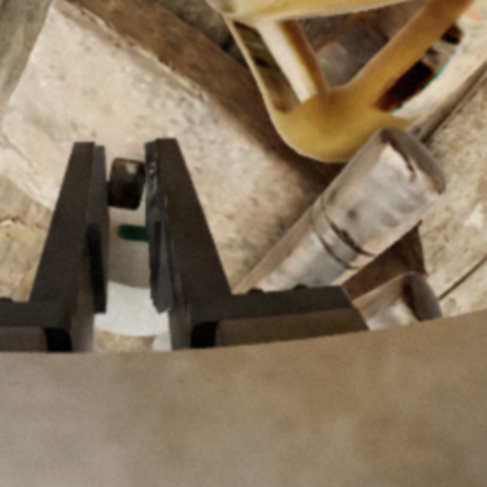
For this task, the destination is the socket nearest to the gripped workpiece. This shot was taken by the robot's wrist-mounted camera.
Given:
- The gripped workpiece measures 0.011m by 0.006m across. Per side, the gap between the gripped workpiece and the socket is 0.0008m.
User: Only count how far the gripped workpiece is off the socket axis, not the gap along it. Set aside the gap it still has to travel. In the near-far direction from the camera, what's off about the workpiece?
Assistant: It's too near the camera.

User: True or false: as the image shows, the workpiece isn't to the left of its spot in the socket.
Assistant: False

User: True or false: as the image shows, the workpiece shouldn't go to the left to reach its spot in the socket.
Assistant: True
